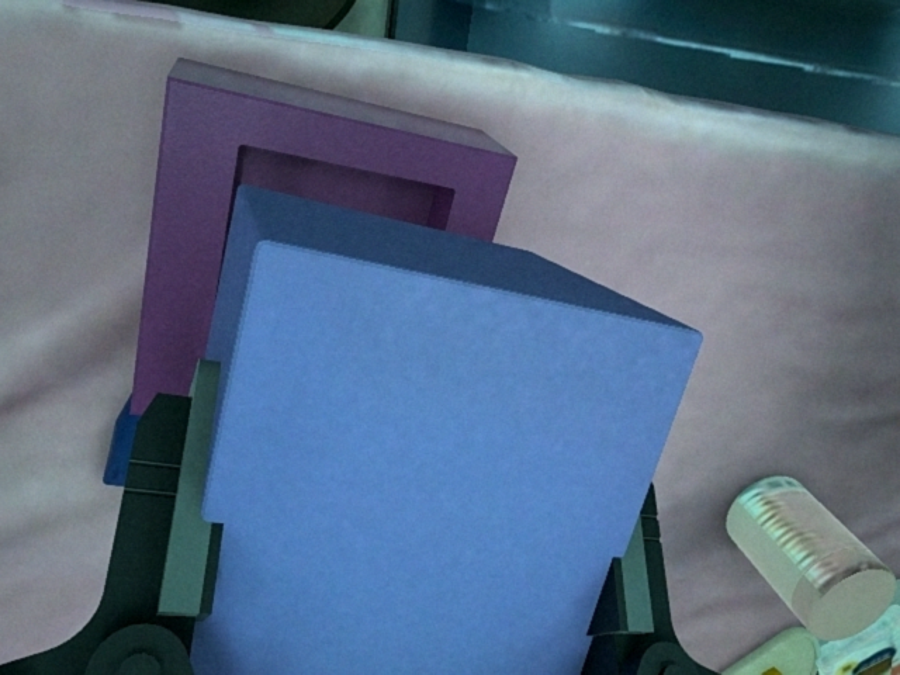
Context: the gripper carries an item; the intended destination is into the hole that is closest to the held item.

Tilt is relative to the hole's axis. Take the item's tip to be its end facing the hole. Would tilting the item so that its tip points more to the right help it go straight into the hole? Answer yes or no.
yes

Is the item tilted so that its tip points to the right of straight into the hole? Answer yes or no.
no

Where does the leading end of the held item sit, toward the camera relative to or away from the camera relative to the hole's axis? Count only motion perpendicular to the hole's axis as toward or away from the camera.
Toward

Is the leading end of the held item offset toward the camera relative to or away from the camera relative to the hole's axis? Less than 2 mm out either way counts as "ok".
Toward

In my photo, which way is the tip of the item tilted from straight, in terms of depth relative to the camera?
Away from the camera

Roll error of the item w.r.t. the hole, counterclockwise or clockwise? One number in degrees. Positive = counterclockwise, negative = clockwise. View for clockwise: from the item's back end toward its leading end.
-2

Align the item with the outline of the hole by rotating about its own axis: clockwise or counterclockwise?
Counterclockwise

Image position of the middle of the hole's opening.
(331, 270)

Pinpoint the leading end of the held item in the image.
(362, 364)

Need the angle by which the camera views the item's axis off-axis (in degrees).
22°

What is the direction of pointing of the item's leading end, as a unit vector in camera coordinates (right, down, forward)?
[-0.29, -0.29, 0.91]

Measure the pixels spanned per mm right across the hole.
2.9

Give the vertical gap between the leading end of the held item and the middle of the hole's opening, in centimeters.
8.6 cm

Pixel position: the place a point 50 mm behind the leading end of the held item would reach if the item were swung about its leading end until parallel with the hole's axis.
(401, 496)

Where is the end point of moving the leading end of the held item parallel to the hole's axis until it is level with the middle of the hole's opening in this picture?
(326, 242)
